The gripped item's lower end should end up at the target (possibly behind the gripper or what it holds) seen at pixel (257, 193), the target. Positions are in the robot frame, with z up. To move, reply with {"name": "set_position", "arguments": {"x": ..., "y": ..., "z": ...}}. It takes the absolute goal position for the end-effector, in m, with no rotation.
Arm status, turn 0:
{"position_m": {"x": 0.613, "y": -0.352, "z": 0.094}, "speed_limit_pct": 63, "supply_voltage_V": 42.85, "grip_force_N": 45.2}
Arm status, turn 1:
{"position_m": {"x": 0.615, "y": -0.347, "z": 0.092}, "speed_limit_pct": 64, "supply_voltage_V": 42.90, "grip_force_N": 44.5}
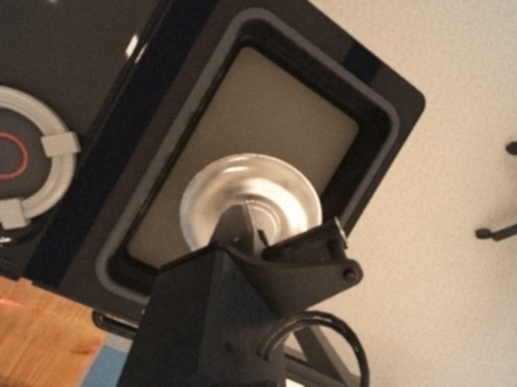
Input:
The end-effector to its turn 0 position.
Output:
{"name": "set_position", "arguments": {"x": 0.613, "y": -0.352, "z": 0.094}}

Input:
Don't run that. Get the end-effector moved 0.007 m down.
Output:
{"name": "set_position", "arguments": {"x": 0.615, "y": -0.347, "z": 0.085}}
